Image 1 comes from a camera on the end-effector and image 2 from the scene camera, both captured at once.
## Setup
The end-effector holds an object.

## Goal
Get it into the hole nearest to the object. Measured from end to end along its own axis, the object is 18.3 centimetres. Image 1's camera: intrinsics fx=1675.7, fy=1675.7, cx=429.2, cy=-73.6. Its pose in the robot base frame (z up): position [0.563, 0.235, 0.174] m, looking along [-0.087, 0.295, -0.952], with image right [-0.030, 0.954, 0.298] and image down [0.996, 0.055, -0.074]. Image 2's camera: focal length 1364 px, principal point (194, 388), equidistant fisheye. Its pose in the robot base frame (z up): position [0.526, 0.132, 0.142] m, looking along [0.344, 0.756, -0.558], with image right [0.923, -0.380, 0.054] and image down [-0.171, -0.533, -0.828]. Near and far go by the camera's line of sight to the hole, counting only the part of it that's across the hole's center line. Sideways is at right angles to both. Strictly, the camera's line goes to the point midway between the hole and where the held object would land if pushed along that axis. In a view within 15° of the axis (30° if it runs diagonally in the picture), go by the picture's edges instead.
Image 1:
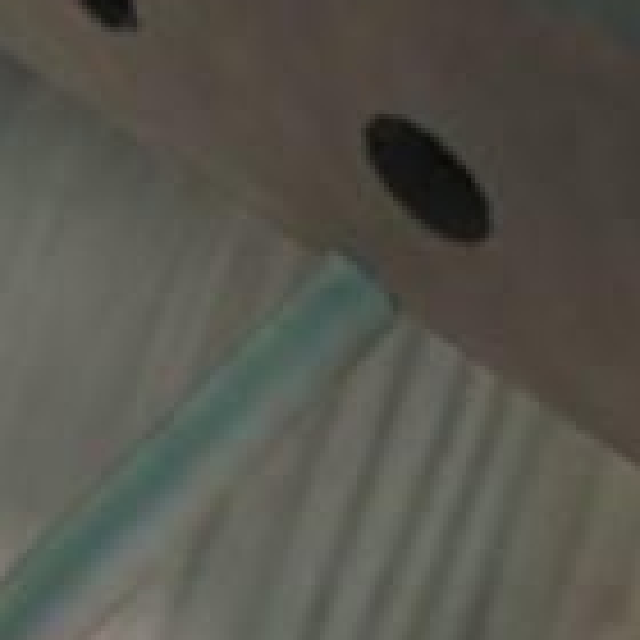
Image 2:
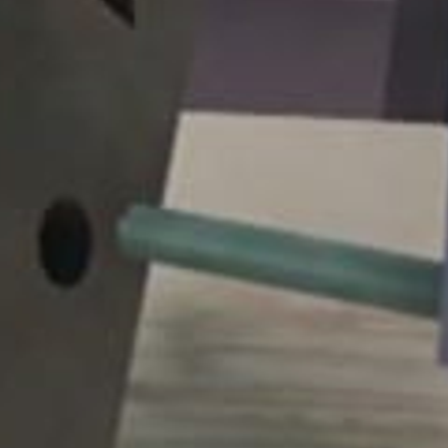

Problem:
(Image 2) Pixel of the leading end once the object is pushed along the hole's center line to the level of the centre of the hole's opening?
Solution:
(72, 229)
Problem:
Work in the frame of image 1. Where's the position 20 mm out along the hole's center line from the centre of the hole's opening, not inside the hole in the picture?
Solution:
(214, 392)
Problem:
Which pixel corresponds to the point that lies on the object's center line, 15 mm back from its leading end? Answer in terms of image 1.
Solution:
(198, 454)
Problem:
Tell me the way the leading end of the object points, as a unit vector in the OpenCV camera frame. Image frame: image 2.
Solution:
[-0.91, -0.21, 0.34]
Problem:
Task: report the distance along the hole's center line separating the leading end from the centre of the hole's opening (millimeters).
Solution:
7.8 mm
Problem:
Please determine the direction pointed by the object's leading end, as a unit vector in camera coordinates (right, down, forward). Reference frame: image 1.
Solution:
[0.69, -0.64, 0.33]
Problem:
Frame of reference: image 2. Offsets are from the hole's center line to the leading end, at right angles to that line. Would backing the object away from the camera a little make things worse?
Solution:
Yes
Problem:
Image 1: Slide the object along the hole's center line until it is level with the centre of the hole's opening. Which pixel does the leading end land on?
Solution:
(448, 199)
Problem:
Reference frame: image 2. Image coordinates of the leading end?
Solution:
(126, 229)
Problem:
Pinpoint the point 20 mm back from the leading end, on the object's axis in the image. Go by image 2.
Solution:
(288, 260)
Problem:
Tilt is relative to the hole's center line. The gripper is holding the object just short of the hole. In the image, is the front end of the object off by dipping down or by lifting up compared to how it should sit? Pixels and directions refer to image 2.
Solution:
up
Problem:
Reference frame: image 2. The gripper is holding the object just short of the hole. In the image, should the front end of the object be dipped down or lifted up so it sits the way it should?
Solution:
down
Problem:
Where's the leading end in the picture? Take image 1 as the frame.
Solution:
(371, 278)
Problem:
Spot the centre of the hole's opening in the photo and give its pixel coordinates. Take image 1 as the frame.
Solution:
(426, 180)
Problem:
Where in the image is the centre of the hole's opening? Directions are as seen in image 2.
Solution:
(65, 242)
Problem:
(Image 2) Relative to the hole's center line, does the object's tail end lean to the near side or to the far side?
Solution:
Far side
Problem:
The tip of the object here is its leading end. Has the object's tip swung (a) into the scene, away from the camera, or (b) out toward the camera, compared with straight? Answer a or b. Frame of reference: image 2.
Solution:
b
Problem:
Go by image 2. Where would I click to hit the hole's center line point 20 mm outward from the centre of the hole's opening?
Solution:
(213, 243)
